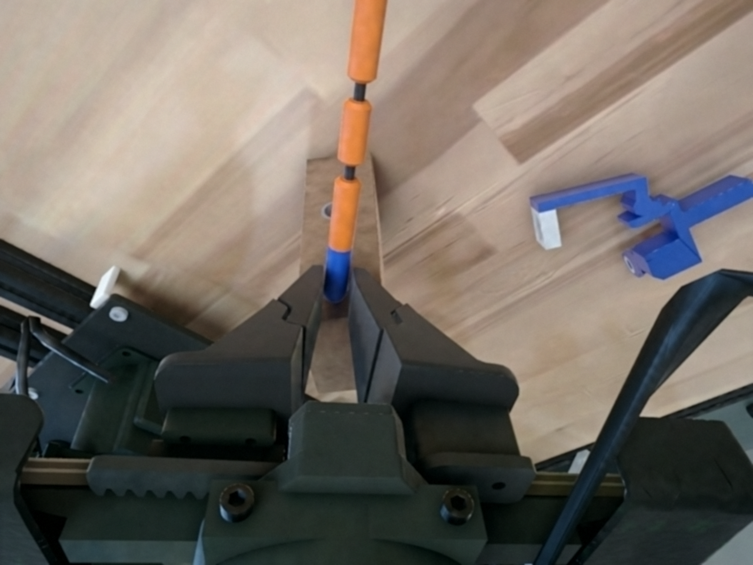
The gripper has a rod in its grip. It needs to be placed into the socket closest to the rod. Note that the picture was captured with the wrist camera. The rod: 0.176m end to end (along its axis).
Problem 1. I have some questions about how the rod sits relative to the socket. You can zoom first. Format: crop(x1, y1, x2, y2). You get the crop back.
crop(270, 230, 400, 360)
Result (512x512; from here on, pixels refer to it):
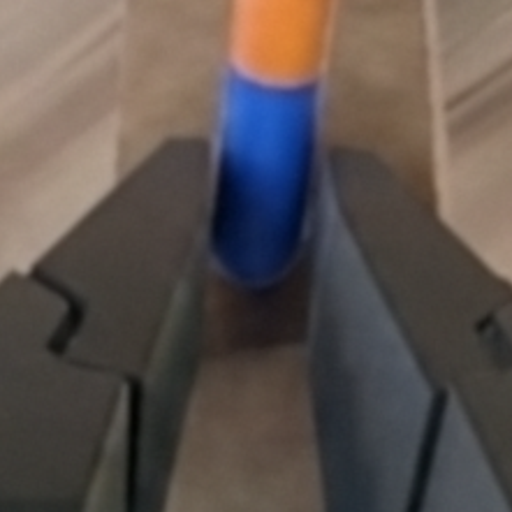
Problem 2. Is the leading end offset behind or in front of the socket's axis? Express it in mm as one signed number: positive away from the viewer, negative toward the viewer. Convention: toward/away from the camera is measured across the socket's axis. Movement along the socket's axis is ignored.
-6.8
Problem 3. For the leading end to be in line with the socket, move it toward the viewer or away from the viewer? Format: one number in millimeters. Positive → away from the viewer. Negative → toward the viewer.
6.8
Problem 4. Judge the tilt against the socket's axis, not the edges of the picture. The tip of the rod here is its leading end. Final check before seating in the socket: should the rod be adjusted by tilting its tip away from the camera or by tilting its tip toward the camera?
It should be adjusted by tilting its tip 6° away from the camera.
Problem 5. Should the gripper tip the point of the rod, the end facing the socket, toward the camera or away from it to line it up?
Away from it
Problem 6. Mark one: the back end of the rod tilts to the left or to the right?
right
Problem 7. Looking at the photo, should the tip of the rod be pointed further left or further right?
It should be pointed further right.
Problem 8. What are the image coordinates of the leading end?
(250, 275)
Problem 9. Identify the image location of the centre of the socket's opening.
(257, 228)
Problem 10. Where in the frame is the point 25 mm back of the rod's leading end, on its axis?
(279, 47)
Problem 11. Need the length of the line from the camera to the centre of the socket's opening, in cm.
19.9 cm
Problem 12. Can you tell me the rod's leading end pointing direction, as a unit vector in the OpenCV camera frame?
[-0.14, 0.78, 0.61]
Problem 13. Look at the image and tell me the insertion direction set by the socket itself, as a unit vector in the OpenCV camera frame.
[0.09, 0.68, 0.72]
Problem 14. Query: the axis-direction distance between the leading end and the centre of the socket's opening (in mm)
1.2 mm
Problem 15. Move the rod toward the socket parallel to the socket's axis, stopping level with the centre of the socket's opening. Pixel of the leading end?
(252, 284)
